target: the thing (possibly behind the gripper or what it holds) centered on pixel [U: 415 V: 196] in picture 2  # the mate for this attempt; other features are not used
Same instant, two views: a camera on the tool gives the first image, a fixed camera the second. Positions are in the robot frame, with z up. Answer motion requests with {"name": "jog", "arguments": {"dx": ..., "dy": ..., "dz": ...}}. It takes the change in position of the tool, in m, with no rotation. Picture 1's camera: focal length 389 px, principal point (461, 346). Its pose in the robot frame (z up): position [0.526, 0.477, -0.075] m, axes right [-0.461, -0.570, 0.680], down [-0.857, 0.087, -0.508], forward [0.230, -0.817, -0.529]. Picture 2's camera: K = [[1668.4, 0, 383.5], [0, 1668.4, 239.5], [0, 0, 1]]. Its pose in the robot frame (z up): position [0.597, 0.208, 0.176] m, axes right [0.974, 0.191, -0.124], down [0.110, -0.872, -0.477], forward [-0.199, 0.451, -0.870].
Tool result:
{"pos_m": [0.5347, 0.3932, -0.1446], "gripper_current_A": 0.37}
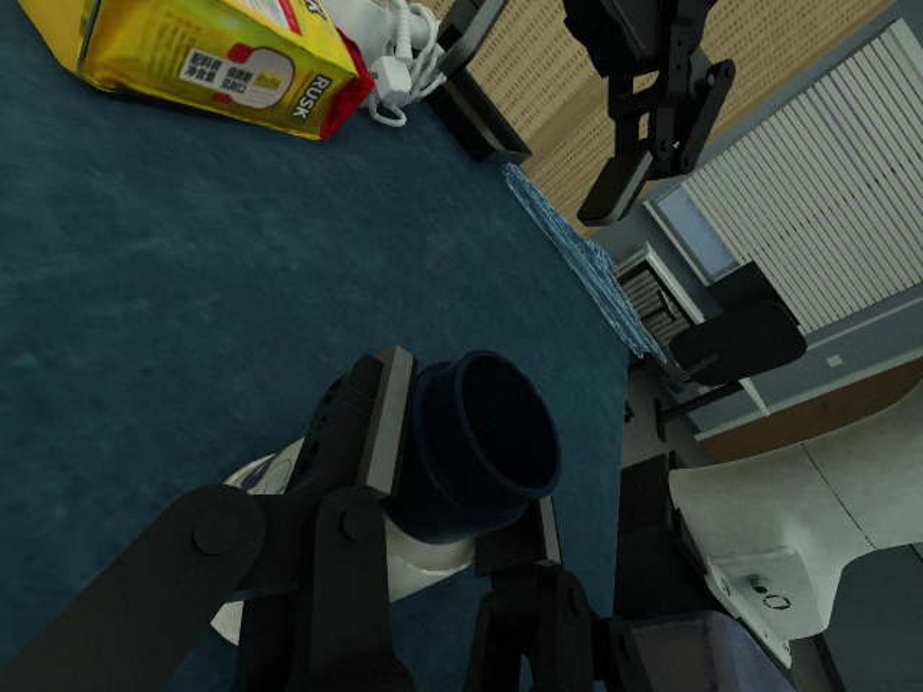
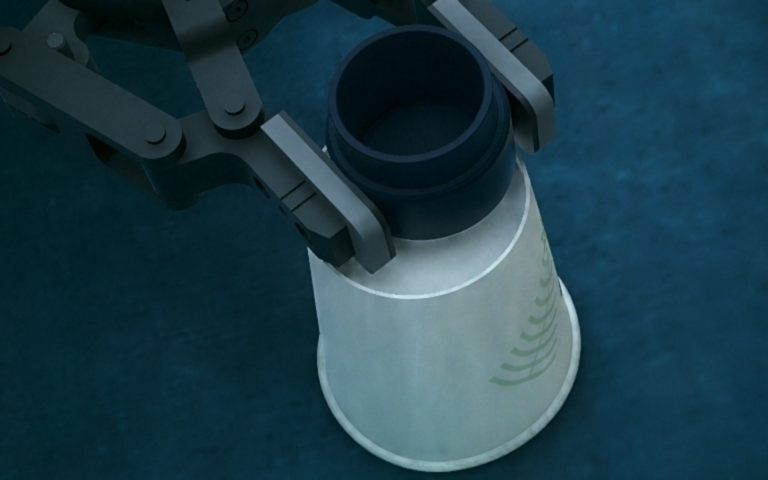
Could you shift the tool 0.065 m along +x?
{"name": "jog", "arguments": {"dx": 0.0650, "dy": 0.0000, "dz": 0.0000}}
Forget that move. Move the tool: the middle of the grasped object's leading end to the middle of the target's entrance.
{"name": "jog", "arguments": {"dx": -0.0022, "dy": -0.0054, "dz": -0.0051}}
